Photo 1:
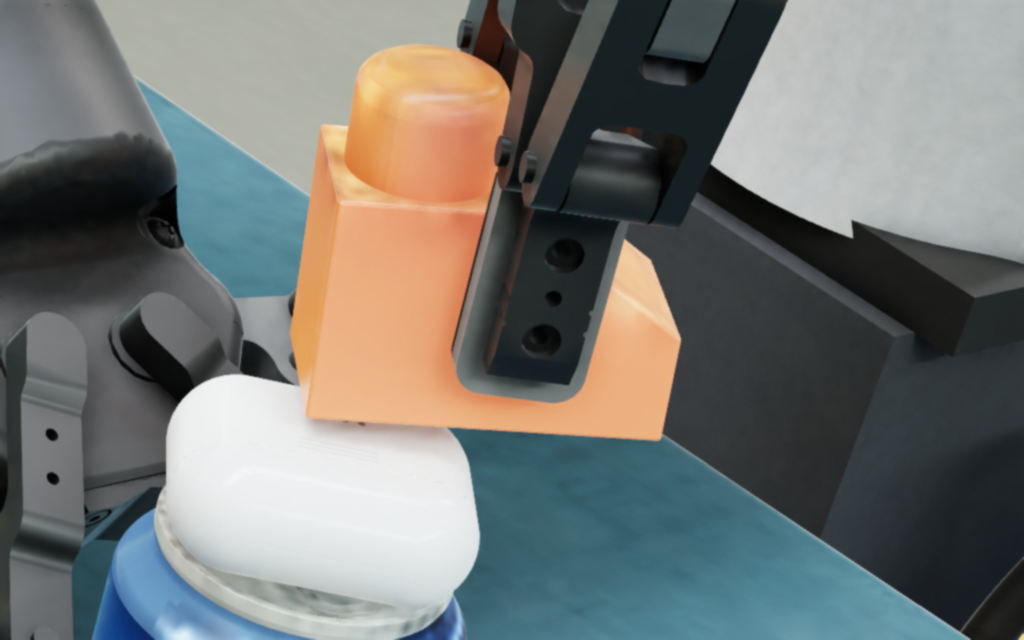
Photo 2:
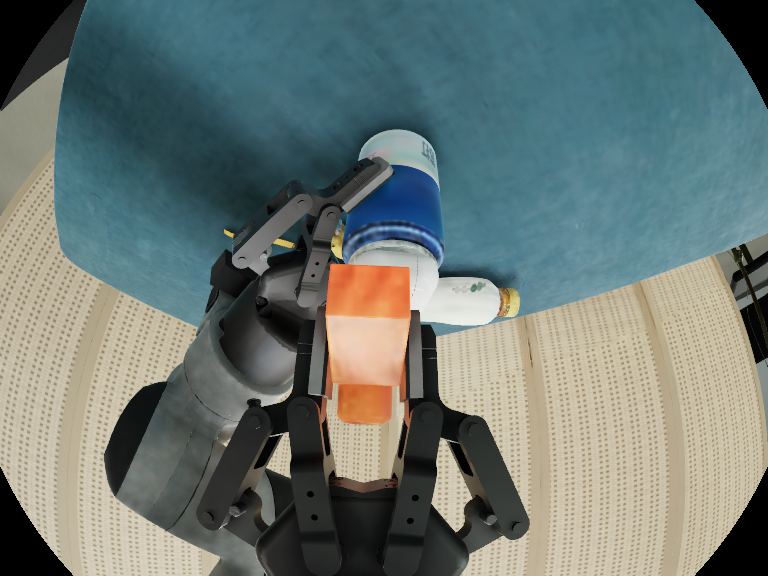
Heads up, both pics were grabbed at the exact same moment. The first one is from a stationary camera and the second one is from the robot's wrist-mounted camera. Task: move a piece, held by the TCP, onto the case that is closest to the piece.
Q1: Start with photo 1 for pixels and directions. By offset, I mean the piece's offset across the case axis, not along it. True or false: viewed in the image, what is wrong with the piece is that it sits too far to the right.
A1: True

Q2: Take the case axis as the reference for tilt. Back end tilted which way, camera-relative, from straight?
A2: Toward the camera.

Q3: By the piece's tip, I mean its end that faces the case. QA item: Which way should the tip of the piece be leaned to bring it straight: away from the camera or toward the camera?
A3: The tip should be leaned 3° toward the camera.

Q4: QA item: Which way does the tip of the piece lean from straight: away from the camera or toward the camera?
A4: The tip leans 3° away from the camera.

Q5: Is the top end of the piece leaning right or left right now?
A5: Left

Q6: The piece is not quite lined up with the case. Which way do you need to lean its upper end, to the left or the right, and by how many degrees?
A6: To the right, 7°

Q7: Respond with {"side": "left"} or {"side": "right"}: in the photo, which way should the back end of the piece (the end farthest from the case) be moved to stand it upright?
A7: {"side": "right"}

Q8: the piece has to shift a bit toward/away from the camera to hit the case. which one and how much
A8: toward, 18.0 mm

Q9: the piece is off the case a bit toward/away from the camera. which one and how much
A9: away, 18.0 mm

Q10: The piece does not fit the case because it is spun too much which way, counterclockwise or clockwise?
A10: counterclockwise
